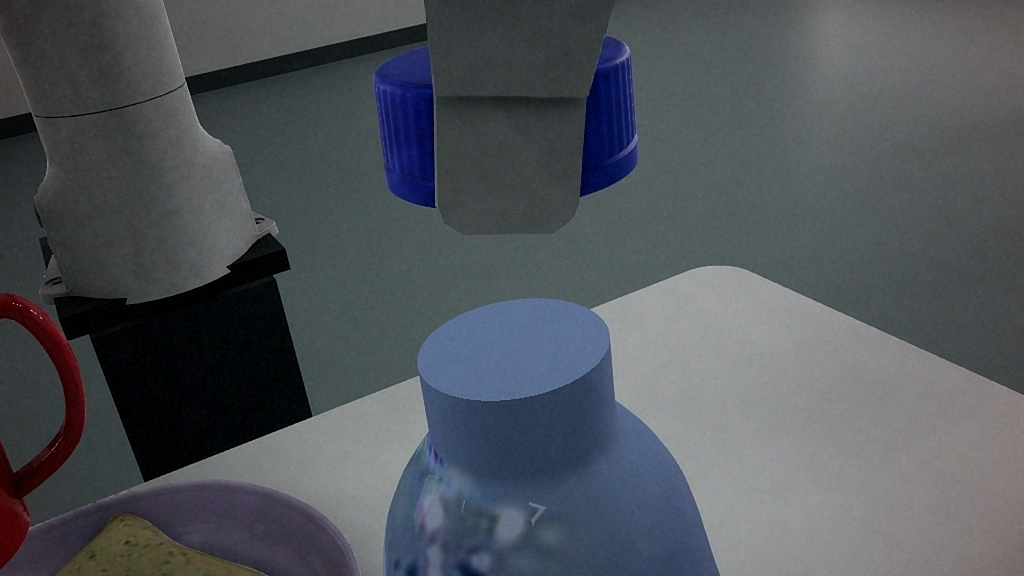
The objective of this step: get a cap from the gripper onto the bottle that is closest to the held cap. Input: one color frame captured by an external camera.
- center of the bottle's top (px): x=513, y=344
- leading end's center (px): x=511, y=166
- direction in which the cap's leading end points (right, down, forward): [0.09, 0.90, 0.43]
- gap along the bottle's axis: 32.3 mm
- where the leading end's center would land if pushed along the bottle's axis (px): x=535, y=340
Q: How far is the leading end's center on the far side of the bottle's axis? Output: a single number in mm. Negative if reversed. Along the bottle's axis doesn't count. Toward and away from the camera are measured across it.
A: 0.3
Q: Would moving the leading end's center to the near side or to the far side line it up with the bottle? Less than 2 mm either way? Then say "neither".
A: neither
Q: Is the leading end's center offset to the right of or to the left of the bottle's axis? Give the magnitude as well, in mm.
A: 3.8 mm right
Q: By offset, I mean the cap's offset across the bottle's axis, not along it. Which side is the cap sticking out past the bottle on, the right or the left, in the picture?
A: right
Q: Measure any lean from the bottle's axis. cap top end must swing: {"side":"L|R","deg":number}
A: {"side":"L","deg":2}
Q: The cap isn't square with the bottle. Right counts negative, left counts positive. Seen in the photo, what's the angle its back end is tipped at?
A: -2°
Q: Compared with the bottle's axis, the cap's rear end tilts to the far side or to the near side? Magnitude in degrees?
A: 1° to the far side
